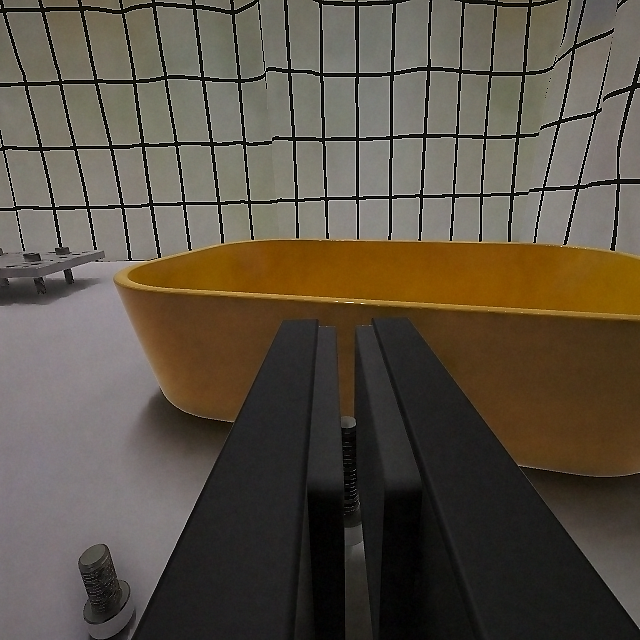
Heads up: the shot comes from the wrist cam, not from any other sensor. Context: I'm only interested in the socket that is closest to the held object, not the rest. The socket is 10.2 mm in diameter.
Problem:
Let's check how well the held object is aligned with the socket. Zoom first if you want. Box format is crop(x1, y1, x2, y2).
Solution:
crop(210, 360, 490, 640)
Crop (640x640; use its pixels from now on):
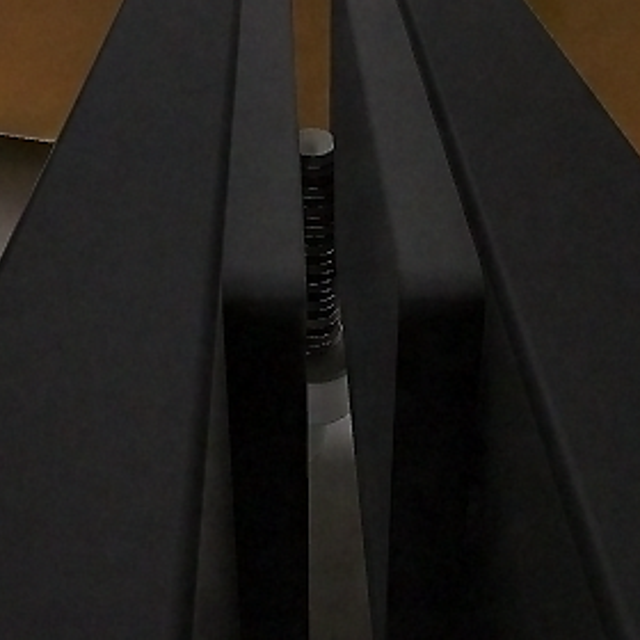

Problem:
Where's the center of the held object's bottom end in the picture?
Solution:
(314, 385)

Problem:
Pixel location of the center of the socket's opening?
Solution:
(274, 422)

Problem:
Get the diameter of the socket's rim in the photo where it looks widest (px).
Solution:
105

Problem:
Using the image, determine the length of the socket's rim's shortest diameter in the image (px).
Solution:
97

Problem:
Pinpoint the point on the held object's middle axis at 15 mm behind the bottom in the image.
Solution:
(313, 252)

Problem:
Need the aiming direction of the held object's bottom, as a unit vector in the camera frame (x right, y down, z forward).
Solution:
[0.03, 0.95, 0.32]

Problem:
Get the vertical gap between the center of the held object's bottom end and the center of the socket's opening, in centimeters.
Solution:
0.86

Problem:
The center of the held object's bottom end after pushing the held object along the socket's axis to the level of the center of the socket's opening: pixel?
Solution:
(312, 453)

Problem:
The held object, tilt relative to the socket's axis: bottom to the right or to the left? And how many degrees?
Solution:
1° right

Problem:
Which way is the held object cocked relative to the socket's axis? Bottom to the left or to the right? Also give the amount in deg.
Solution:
1° right

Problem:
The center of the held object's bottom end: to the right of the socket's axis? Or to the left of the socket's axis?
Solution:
right

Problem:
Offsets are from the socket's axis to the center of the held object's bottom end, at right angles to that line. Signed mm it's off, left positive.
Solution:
-3.7 mm

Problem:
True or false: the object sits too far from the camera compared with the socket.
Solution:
False

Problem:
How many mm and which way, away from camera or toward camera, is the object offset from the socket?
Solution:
2.9 mm toward the camera.
